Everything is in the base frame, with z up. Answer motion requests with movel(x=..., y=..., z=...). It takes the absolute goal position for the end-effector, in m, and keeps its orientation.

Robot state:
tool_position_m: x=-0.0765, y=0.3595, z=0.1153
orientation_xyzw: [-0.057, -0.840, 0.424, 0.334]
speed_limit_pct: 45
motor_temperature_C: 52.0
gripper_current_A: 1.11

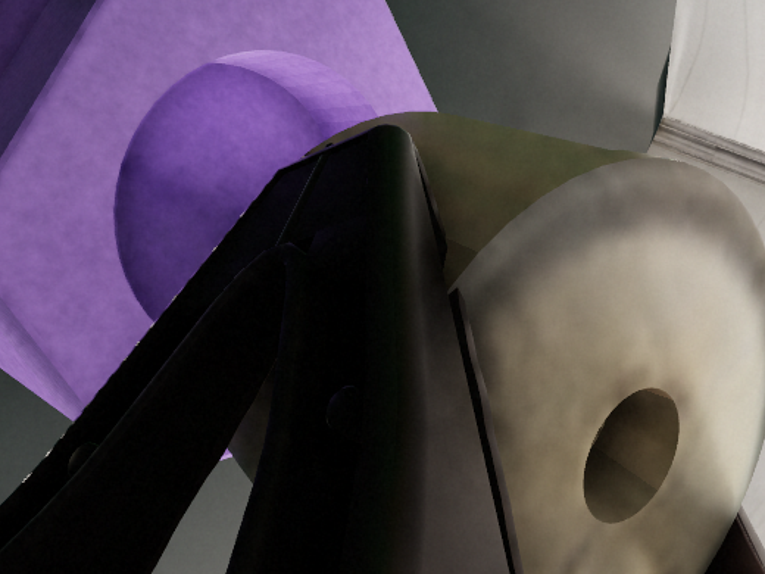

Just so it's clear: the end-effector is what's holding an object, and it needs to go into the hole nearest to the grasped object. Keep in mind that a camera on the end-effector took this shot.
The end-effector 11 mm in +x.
movel(x=-0.0655, y=0.3595, z=0.1153)
